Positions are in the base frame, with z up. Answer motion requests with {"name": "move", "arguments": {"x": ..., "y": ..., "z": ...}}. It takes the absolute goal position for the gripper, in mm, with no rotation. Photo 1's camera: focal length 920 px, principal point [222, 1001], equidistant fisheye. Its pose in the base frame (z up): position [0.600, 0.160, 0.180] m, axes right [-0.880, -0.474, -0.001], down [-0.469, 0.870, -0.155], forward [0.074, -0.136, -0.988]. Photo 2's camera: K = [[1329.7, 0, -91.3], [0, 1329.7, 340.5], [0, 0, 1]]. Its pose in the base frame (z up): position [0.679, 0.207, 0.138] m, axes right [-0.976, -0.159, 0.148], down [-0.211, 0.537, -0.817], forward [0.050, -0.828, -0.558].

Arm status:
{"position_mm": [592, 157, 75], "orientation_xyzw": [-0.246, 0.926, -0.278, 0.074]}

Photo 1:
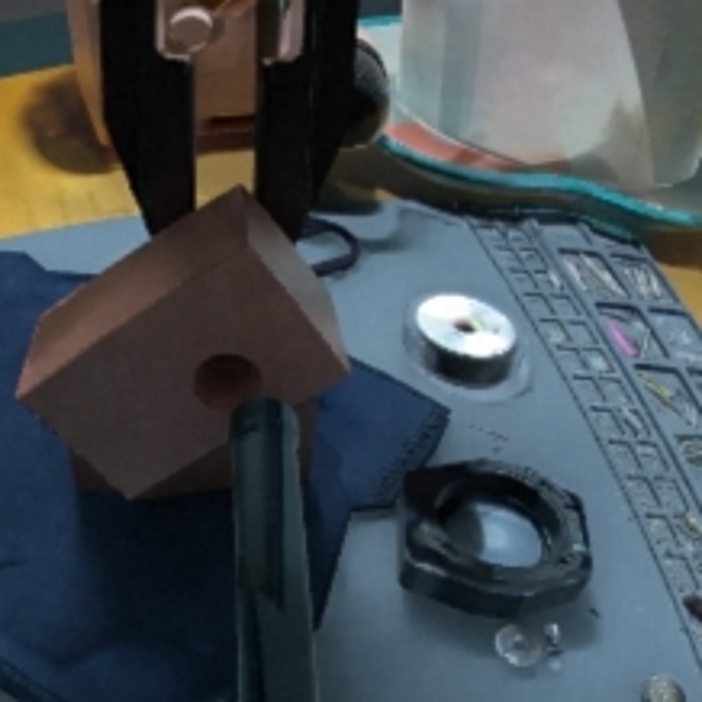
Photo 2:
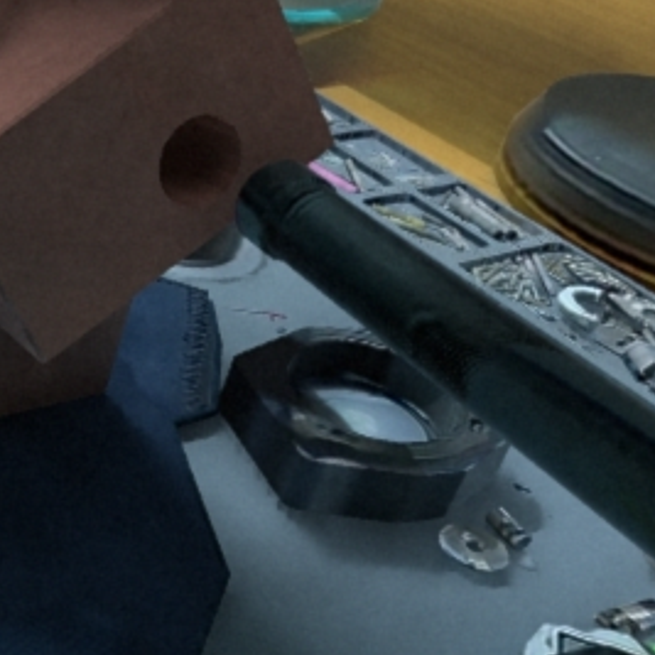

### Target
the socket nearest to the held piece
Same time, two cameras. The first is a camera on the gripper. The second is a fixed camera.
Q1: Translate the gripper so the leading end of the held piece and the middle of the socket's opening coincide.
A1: {"name": "move", "arguments": {"x": 601, "y": 153, "z": 76}}

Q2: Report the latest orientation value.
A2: [-0.246, 0.926, -0.278, 0.074]
